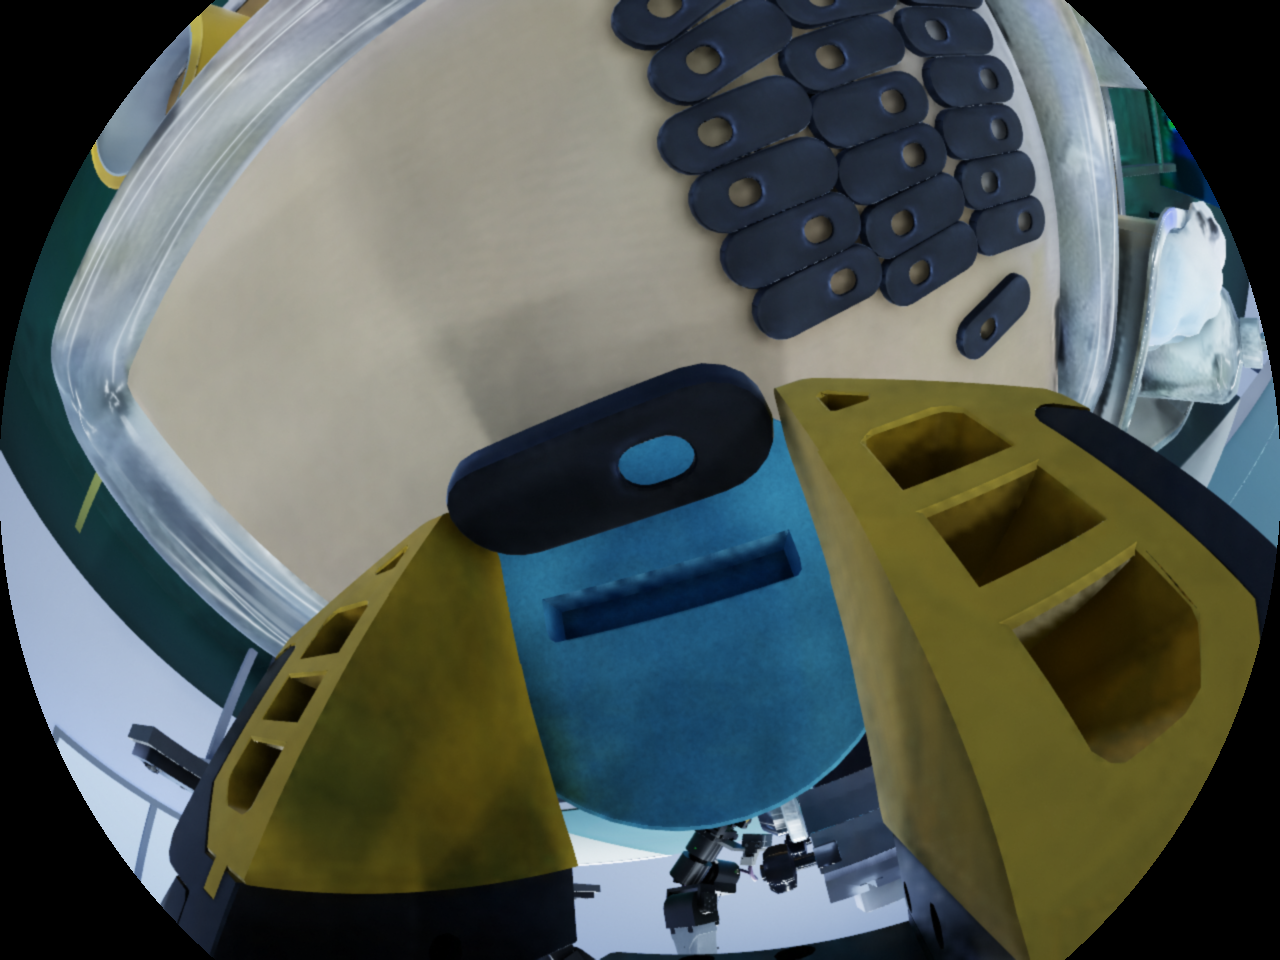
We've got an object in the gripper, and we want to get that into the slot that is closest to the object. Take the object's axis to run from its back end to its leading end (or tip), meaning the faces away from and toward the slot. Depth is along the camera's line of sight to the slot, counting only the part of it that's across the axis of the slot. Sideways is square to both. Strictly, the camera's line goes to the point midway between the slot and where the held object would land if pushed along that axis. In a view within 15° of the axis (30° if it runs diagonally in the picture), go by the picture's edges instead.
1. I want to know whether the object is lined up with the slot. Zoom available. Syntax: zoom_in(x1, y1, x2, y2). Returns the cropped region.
zoom_in(490, 240, 1010, 760)
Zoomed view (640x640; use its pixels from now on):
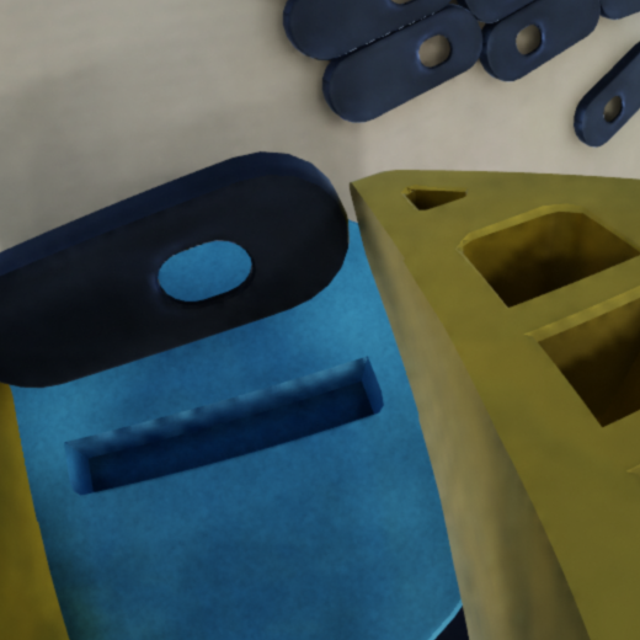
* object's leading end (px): (169, 341)
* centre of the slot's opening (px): (221, 430)
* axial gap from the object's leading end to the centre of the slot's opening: 27.6 mm
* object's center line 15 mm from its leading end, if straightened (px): (136, 278)
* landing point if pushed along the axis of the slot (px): (206, 410)

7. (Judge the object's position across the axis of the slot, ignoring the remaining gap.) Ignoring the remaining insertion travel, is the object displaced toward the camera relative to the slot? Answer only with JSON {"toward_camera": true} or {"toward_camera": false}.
{"toward_camera": false}

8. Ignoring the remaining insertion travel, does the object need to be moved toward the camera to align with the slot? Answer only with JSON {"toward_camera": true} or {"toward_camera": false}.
{"toward_camera": true}

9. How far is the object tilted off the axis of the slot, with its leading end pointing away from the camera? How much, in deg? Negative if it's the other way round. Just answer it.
-17

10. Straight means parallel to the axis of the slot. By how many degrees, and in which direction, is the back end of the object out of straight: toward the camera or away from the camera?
17°, away from the camera

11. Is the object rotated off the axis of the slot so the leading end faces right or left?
right

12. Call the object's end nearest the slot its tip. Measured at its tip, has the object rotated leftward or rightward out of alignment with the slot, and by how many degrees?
Rightward, 4°

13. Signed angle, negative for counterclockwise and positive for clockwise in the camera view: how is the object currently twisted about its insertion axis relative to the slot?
3°

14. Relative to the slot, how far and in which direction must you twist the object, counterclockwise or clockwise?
Twist it 3° counterclockwise.

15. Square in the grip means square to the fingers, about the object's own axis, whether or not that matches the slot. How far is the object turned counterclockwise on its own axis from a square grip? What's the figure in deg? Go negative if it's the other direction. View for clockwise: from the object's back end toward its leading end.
1
